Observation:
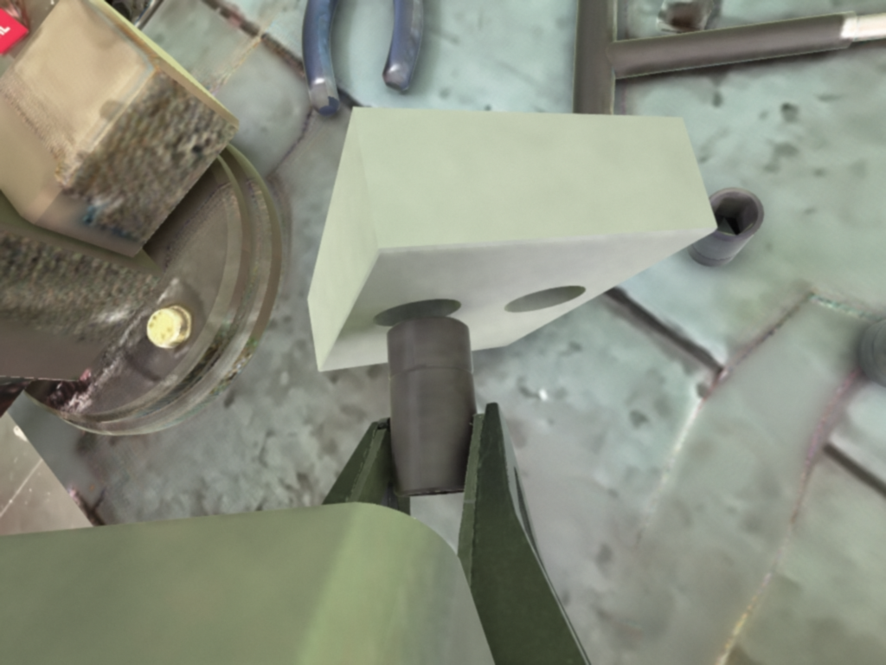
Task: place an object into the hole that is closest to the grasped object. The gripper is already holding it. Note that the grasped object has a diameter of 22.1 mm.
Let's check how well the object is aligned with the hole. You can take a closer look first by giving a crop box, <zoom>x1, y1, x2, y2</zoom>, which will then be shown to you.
<zoom>270, 260, 540, 530</zoom>
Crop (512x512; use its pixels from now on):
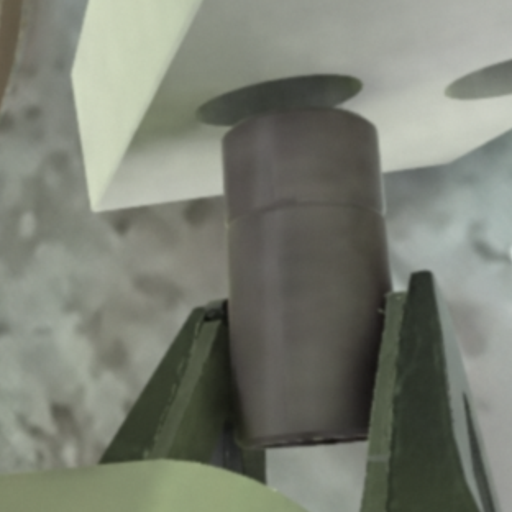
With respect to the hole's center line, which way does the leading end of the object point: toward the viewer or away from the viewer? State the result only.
Away
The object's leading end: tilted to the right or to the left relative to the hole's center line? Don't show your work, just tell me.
Right
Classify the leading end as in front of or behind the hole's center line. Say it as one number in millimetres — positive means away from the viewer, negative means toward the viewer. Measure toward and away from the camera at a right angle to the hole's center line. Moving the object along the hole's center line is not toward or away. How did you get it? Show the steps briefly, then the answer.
Leading end at [299, 132], hole at [279, 101]
Gap along the axis ≈ 4.3 mm
Pushed straight in, it lands at [293, 103]
Its miss has a component of 4.1 px away from the viewer
Scale that way ≈ 1.7 px/mm
Offset = 4.1 / 1.7 = 2.4 mm
Answer: 2.4
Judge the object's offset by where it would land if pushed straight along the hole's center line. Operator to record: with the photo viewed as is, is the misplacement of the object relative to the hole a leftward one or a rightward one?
Rightward
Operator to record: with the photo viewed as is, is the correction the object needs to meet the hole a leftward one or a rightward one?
Leftward
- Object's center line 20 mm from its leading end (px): [309, 270]
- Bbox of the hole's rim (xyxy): [193, 74, 363, 126]
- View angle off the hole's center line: 76°
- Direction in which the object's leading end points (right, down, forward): [-0.08, -0.94, 0.33]
